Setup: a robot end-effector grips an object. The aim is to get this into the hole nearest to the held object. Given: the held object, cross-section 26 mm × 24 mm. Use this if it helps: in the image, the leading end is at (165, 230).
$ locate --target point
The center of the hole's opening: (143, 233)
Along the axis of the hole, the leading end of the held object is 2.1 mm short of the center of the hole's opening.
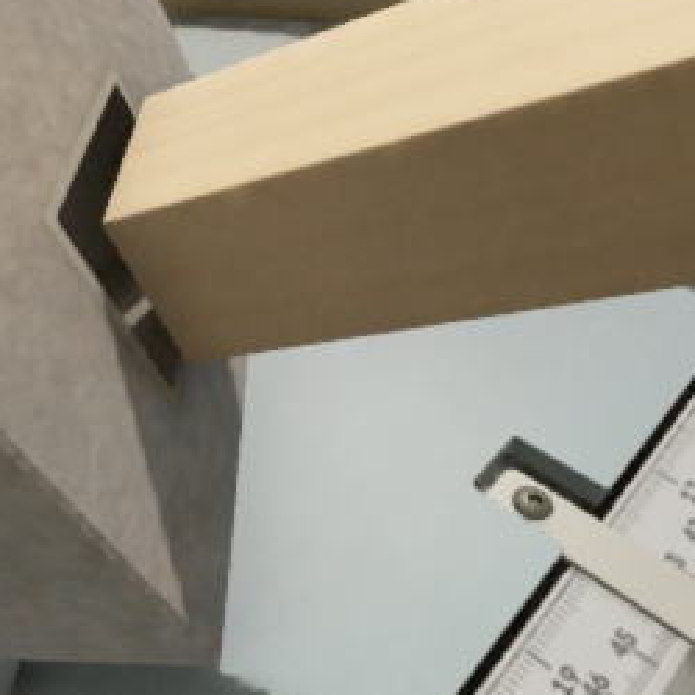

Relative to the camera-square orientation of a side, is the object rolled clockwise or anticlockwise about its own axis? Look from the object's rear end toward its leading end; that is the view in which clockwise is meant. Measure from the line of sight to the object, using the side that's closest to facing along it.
anticlockwise
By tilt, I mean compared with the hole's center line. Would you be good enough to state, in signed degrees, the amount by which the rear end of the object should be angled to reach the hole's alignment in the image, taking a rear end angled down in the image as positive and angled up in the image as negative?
-2°
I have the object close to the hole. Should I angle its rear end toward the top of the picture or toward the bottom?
Top
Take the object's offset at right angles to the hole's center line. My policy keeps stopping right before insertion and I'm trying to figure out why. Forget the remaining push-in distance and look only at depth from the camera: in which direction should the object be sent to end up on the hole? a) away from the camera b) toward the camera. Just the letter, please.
b
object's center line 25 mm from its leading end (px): (367, 177)
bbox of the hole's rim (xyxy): [55, 81, 199, 392]
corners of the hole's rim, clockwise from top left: (115, 81), (199, 242), (172, 392), (55, 218)
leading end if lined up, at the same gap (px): (158, 228)
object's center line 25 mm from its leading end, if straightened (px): (365, 169)
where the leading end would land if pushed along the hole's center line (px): (150, 234)
